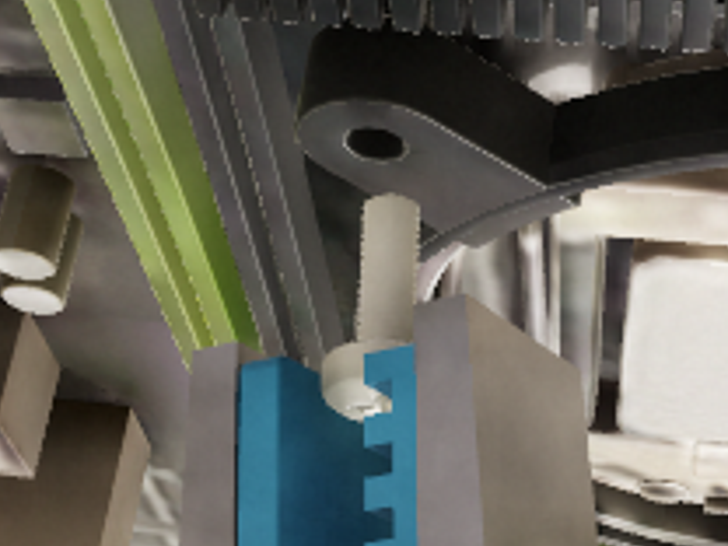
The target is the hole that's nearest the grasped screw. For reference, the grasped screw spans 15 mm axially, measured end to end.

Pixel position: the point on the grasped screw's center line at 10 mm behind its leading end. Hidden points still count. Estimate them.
(386, 335)
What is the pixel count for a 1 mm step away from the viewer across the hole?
7.2
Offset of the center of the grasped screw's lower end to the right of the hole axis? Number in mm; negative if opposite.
2
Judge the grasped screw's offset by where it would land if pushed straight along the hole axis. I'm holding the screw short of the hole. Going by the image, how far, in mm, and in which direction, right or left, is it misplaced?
2 mm, right
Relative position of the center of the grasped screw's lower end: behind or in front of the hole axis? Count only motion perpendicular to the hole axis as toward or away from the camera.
in front
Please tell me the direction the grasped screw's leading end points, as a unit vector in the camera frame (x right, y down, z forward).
[0.05, -0.91, 0.42]
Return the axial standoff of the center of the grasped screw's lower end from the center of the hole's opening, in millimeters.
6
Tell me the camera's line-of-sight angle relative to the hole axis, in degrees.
59
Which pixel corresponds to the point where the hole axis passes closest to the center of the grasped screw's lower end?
(363, 212)
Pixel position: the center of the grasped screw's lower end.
(391, 203)
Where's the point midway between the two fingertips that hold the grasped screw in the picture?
(389, 374)
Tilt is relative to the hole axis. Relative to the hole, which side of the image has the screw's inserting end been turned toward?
Left
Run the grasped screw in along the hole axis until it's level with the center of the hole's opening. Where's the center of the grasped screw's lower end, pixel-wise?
(403, 135)
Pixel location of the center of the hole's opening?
(374, 145)
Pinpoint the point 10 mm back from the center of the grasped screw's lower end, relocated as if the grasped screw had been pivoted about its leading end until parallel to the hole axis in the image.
(370, 333)
